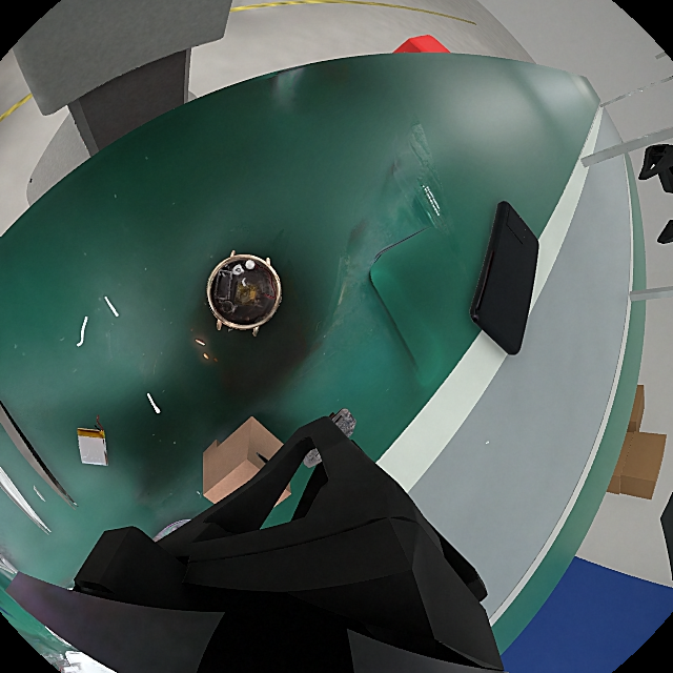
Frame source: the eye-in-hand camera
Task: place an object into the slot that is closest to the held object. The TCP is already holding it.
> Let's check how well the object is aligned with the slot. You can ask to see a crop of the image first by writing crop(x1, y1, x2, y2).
crop(210, 360, 360, 510)
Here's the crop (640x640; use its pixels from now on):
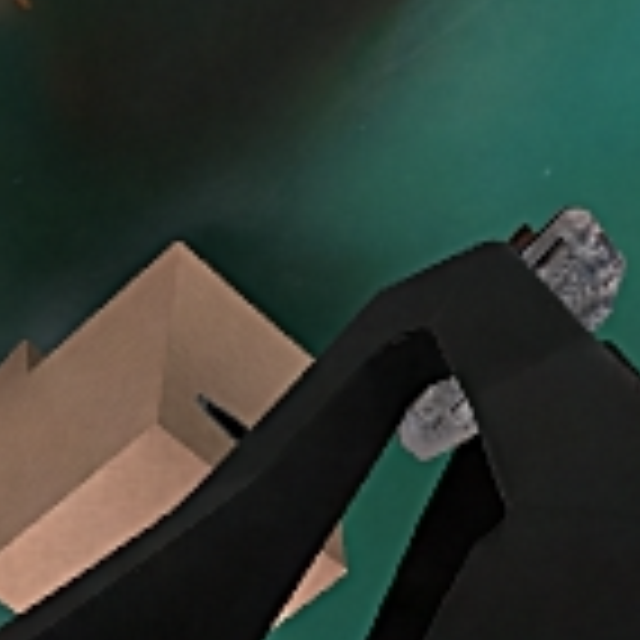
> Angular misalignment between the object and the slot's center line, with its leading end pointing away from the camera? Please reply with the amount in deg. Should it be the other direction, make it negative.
-11
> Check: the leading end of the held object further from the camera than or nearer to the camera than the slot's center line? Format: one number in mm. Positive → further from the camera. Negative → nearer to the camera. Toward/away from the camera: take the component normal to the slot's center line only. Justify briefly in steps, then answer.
Leading end at [406, 448], slot at [258, 448]
Gap along the axis ≈ 15.8 mm
Pushed straight in, it lands at [287, 542]
Its miss has a component of 40.0 px nearer to the camera
Scale that way ≈ 3.96 px/mm
Offset = 40.0 / 3.96 = 10.1 mm
Answer: -10.1
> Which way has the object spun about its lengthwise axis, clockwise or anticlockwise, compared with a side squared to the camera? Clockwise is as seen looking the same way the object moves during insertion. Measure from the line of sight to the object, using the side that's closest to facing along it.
Anticlockwise
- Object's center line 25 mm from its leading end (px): [584, 257]
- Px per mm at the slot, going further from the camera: 3.7
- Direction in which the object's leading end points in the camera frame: [-0.67, 0.70, -0.25]
